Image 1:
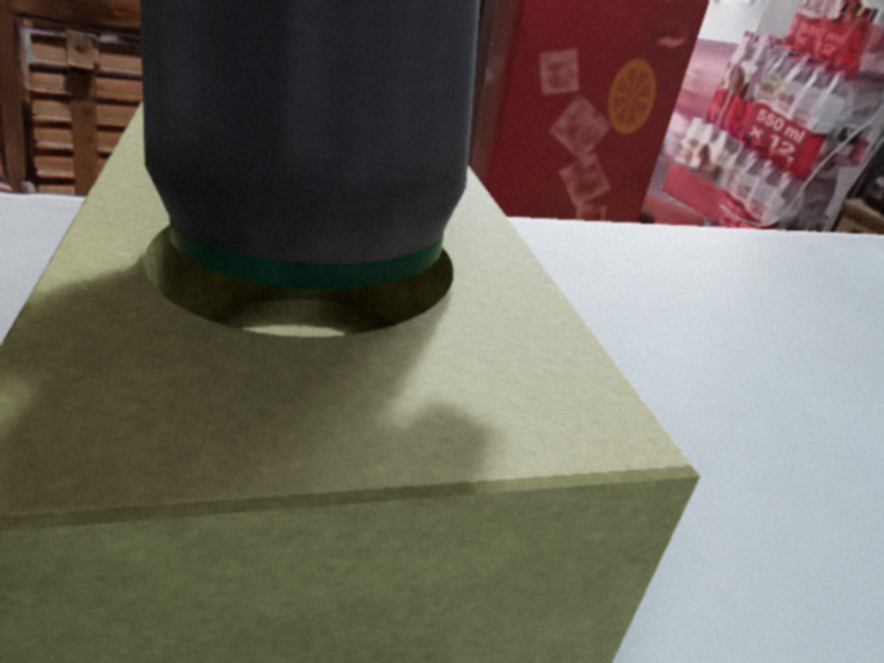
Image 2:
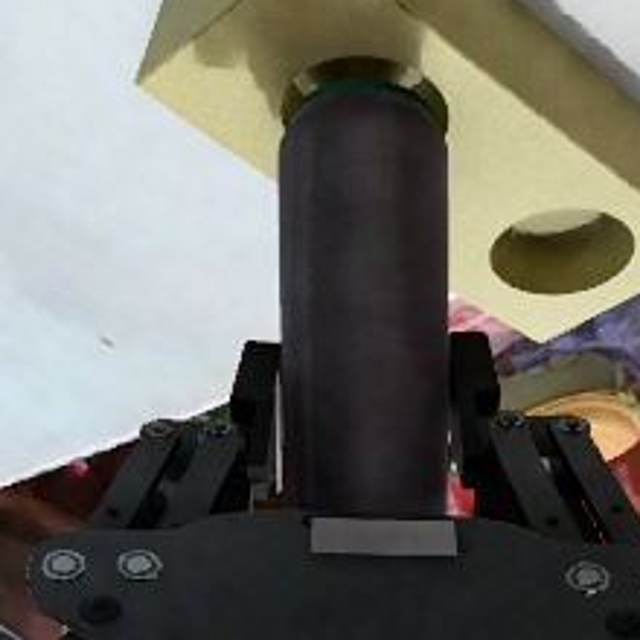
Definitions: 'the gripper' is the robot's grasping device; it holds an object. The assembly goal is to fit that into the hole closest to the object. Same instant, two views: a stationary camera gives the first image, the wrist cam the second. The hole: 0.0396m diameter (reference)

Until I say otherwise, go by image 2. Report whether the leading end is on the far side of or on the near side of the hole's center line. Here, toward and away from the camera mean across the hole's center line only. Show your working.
Image 2: leading end at [363, 129], hole at [364, 118]
Image 1: leading end at [311, 233], hole at [306, 254]
Let g be the gap along the axis, d the offset away from image 2's camera, and s the offset to the right in image 2
s ≈ -0.2 mm
In image 2 it looks 2.5 mm out along the axis: 0.71 g + 0.71 d = 2.5
In image 1 it looks 0.6 mm across the axis (right is positive): 0.71 d - 0.71 s = 0.6
Solving: g = 2.9 mm, d = 0.6 mm
Answer: Far side
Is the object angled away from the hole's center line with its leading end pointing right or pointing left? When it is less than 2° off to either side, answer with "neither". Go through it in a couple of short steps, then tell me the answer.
Leading end at [363, 129]
50 mm back along its center line: [364, 311]
If it were straight, that would be at [350, 304]
The difference has a component of 14.4 px right
At about 5.06 px/mm, that's 14.4 / 5.06 = 2.8 mm
Its rear end leans asin(2.8 / 50) = 3° that way, so its leading end points left
Answer: Left
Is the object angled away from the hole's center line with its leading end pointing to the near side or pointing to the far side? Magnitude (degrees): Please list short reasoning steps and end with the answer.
Leading end at [363, 129]
50 mm back along its center line: [364, 311]
If it were straight, that would be at [350, 304]
The difference has a component of 7.2 px to the far side
At about 2.73 px/mm, that's 7.2 / 2.73 = 2.6 mm
Its rear end leans asin(2.6 / 50) = 3° that way, so its leading end points to the near side
Answer: 3° to the near side
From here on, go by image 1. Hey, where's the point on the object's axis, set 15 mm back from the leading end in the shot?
[314, 116]
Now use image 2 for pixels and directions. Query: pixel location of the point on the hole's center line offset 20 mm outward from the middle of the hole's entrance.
[360, 181]
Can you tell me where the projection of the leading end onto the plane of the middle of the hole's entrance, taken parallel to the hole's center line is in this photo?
[363, 120]
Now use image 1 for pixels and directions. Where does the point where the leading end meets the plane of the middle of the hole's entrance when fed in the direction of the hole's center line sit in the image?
[311, 253]
